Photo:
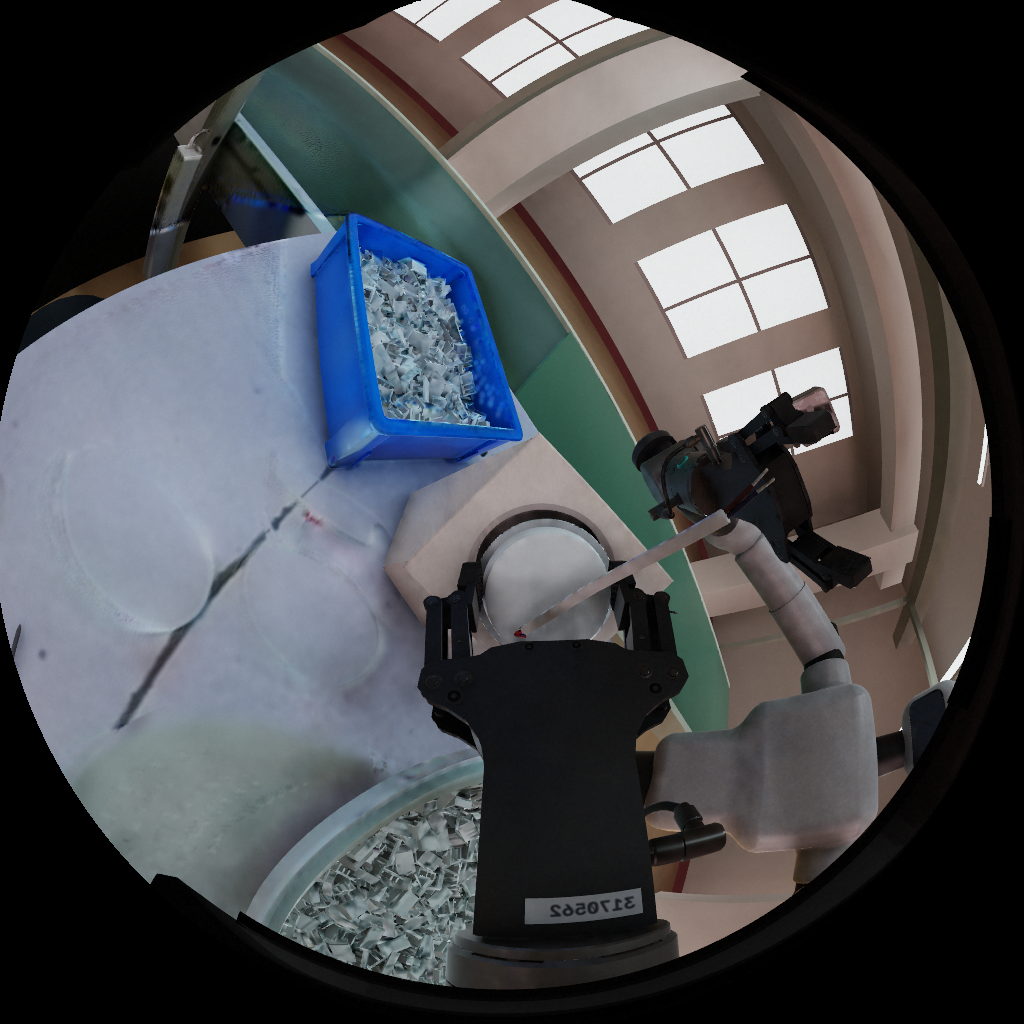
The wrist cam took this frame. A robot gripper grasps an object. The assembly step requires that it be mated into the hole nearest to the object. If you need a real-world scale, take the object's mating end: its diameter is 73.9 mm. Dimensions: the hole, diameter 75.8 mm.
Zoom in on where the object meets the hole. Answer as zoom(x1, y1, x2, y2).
zoom(340, 410, 780, 850)
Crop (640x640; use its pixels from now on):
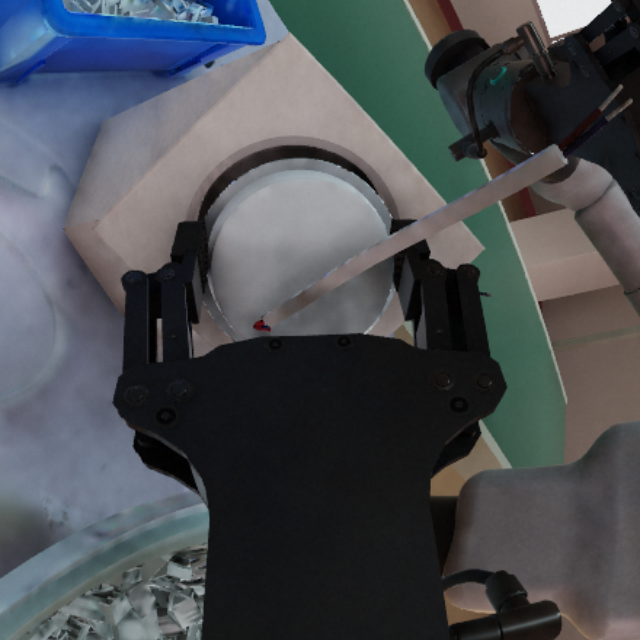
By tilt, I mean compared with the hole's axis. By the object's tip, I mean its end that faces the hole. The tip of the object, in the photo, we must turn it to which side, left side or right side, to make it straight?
right
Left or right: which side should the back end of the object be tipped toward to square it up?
Left
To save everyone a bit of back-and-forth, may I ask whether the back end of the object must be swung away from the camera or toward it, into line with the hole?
Away
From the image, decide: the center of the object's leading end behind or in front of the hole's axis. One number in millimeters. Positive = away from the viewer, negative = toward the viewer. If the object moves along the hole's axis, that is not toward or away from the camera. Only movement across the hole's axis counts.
3.2
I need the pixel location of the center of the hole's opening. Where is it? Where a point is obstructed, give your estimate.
(293, 246)
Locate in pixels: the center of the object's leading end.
(298, 261)
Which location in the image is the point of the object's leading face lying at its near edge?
(285, 159)
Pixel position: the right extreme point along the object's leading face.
(398, 247)
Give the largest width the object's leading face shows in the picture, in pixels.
205
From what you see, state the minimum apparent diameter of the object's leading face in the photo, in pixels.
199
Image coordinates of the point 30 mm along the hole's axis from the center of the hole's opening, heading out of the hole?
(295, 274)
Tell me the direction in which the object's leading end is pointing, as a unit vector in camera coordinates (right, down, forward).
[0.01, 0.08, 1.00]
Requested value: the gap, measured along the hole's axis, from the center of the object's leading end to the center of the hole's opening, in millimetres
8.7
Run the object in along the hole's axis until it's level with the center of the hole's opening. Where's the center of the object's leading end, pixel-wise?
(297, 254)
